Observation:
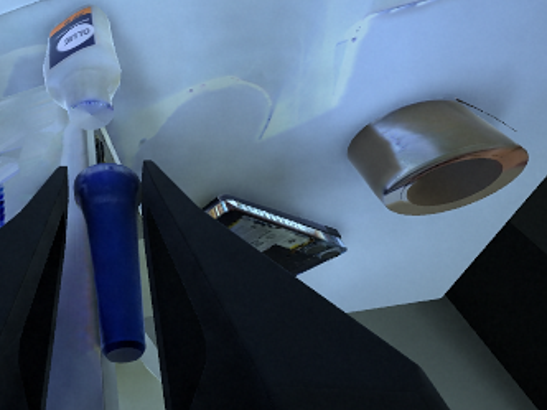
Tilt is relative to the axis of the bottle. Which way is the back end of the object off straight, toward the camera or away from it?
Toward the camera, by 5.8°.
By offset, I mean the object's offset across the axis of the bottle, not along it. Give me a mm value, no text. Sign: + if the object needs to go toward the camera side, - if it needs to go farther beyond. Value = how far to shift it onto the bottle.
7.4
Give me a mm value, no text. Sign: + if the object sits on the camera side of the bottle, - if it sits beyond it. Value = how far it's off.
-7.4
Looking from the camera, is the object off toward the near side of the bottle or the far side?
Far side
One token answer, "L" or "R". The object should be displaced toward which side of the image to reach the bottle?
L
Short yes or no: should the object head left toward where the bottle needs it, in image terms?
Yes
